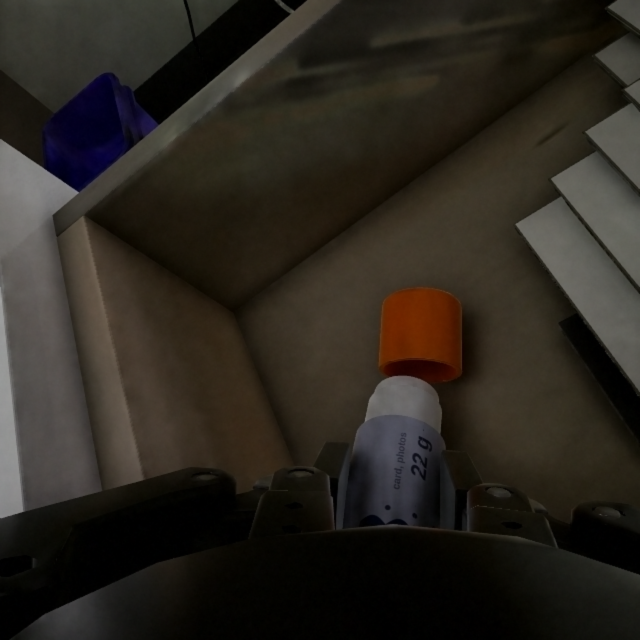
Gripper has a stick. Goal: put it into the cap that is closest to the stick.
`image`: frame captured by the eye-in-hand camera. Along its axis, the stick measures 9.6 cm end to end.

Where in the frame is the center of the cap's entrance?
(419, 371)

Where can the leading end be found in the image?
(406, 398)

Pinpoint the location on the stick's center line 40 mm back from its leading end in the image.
(390, 508)

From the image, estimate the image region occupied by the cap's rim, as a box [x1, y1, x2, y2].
[382, 359, 457, 382]

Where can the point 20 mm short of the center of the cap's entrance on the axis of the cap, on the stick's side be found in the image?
(418, 432)

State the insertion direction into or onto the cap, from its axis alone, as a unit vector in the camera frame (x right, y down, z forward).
[0.09, -0.92, 0.38]

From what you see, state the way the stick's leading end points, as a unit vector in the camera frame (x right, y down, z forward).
[0.21, -0.65, 0.73]

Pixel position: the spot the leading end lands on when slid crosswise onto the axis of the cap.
(419, 398)

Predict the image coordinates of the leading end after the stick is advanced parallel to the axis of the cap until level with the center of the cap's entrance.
(407, 371)

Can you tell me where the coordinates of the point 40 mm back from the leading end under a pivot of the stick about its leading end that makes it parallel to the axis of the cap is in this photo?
(401, 530)

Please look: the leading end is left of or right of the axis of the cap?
Left

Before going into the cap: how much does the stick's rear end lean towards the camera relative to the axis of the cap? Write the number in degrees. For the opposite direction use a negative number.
27

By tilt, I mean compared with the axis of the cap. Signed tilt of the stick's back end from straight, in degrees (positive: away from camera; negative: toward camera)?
-27°

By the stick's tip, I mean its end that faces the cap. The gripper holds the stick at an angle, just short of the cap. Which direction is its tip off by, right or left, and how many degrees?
Right, 4 degrees

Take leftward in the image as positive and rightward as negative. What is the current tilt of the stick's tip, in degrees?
-4°

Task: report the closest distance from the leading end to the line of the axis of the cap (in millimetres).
4 mm
